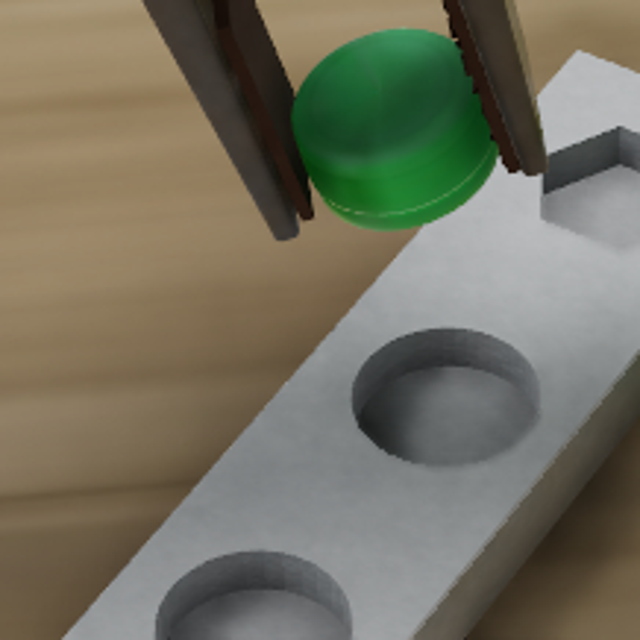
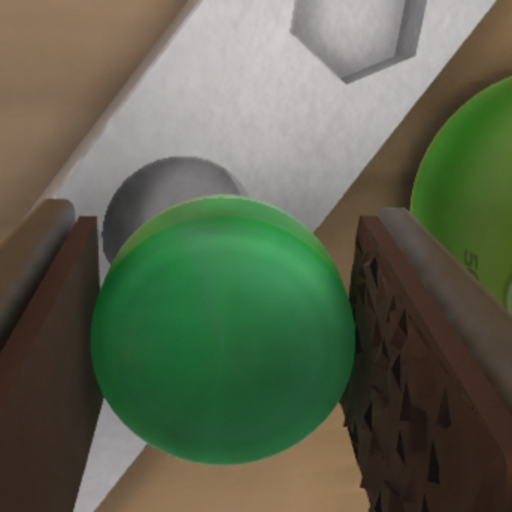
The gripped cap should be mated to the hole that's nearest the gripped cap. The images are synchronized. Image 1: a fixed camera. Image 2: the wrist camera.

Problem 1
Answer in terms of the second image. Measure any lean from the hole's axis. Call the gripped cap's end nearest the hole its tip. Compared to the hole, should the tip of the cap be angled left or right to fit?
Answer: Left.
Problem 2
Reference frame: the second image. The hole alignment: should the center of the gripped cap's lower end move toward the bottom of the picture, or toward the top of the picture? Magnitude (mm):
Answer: 2.6 mm down
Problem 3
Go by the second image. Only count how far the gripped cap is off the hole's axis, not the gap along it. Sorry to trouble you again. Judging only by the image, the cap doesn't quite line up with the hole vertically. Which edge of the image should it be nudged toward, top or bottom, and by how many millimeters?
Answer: Bottom, 2.6 mm
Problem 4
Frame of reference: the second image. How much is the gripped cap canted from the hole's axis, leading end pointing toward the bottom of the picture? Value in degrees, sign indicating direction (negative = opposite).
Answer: 0
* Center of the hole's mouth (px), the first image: (445, 395)
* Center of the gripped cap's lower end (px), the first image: (408, 160)
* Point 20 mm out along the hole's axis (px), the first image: (442, 309)
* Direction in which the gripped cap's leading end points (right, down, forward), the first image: [0.31, 0.69, 0.66]
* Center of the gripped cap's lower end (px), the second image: (223, 306)
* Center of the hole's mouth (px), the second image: (181, 235)
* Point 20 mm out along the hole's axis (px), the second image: (203, 261)
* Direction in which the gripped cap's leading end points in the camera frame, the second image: [-0.01, -0.28, 0.96]
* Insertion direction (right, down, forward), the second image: [-0.25, -0.27, 0.93]
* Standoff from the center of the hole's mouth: 50.7 mm
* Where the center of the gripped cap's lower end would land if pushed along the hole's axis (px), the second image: (161, 223)
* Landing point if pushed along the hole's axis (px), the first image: (419, 386)
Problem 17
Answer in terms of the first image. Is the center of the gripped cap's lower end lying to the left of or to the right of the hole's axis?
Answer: Left
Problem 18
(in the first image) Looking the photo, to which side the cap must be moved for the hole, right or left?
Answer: Right
